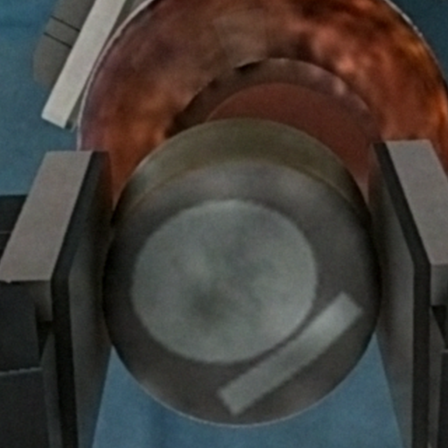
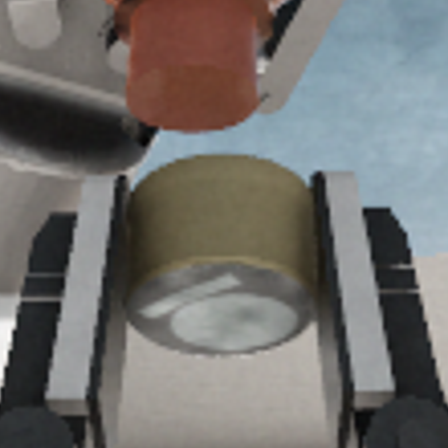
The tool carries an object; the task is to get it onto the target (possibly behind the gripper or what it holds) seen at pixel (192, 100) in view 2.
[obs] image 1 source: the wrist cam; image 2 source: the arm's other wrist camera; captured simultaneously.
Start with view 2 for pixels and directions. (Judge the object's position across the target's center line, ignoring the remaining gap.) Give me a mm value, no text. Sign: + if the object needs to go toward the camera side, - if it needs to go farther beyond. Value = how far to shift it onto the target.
-5.7
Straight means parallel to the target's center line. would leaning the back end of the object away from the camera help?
yes
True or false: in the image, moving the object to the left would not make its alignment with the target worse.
True
